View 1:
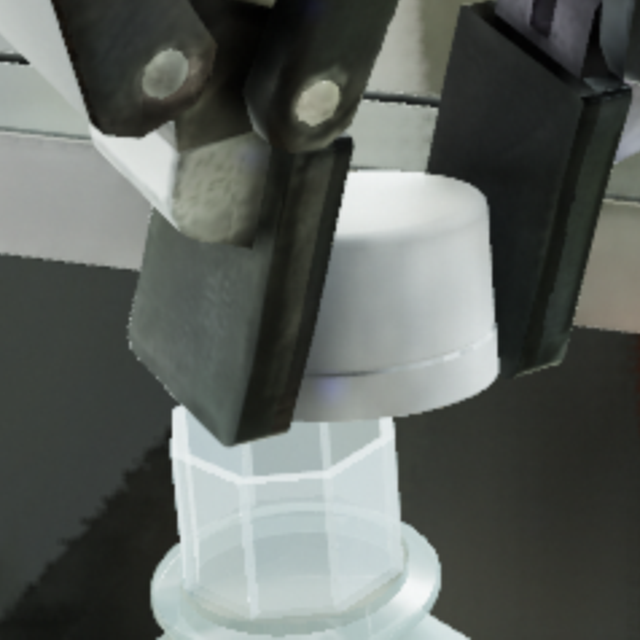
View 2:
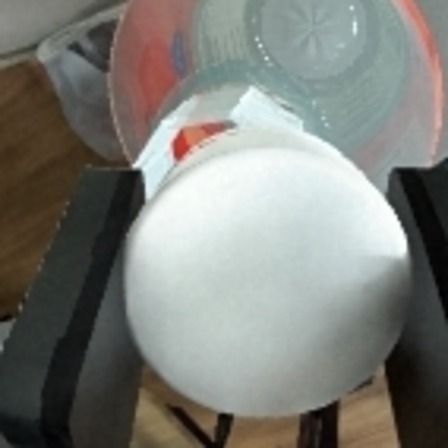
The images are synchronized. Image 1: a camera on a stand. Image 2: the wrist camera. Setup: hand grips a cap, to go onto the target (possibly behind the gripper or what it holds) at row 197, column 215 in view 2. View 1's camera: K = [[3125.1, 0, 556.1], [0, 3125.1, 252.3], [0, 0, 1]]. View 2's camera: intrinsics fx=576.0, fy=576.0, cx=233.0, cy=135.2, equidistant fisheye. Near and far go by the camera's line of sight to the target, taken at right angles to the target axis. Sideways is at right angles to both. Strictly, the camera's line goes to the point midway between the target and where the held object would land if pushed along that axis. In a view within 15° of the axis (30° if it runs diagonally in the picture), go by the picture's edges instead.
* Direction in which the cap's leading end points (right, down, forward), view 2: [0.04, -0.09, 0.99]

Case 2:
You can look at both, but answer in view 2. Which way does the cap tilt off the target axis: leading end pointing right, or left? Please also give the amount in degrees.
3 degrees left

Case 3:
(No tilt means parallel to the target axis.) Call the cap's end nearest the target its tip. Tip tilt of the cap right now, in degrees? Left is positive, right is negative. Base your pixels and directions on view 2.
+3°

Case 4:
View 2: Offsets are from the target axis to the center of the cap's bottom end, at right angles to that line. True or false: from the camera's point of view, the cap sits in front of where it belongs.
False
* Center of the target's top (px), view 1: (282, 423)
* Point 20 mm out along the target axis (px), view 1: (269, 260)
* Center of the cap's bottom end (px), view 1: (356, 380)
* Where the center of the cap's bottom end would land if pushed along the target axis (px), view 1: (358, 414)
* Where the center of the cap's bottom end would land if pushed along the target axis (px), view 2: (267, 228)
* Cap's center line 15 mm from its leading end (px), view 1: (347, 246)
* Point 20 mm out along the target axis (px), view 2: (178, 265)
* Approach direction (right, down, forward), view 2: [0.17, -0.26, 0.95]
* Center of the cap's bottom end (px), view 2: (263, 241)

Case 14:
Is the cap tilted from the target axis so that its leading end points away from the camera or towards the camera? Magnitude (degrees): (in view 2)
12 degrees away

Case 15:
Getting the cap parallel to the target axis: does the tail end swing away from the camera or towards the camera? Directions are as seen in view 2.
Away
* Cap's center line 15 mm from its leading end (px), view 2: (264, 279)
